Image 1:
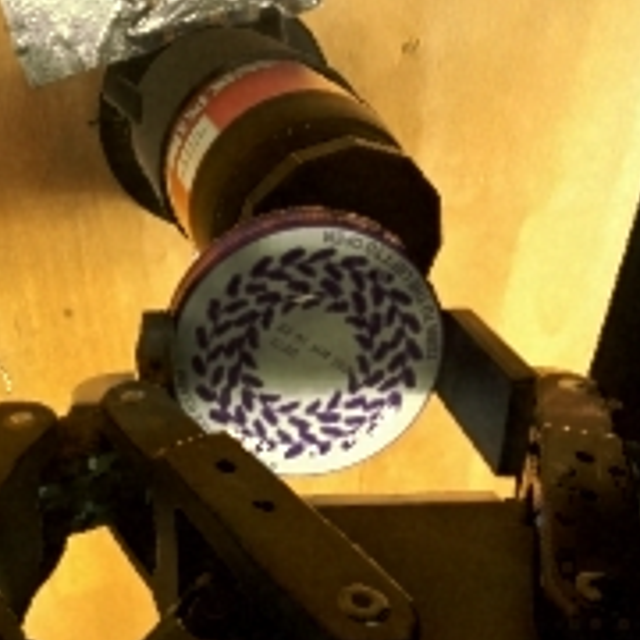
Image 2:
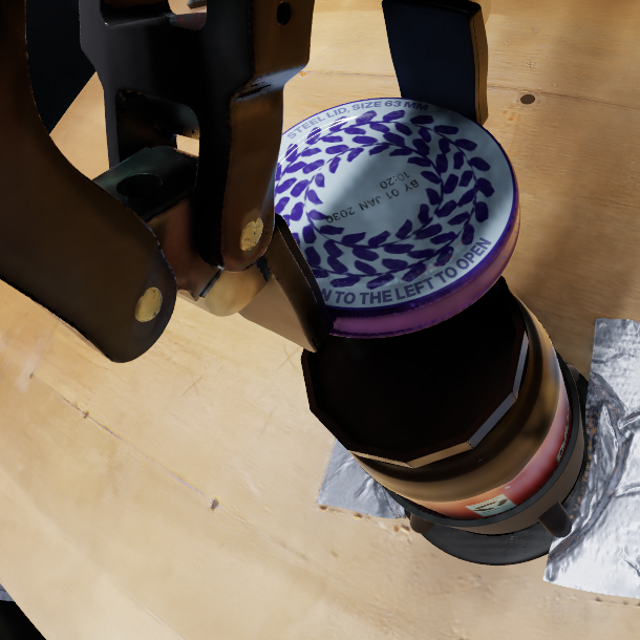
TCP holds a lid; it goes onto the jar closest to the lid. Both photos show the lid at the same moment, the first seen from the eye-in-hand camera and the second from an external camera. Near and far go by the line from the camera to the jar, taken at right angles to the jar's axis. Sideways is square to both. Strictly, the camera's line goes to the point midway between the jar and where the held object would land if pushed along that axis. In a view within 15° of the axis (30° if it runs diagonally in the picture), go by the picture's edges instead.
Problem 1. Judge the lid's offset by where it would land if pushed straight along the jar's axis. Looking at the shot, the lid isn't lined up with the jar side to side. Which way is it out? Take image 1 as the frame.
Left

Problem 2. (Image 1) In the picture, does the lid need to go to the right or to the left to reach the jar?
It needs to go to the right.

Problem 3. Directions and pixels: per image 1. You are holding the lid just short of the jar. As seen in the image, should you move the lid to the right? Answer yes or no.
Yes

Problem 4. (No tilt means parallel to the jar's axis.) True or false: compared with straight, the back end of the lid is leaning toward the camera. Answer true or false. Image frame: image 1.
true

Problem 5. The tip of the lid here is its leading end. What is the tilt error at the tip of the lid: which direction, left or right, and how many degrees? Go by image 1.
Right, 2.0°

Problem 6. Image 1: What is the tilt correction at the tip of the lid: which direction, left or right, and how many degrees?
Left, 2.0°

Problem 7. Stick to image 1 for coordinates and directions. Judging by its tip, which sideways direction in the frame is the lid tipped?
Right
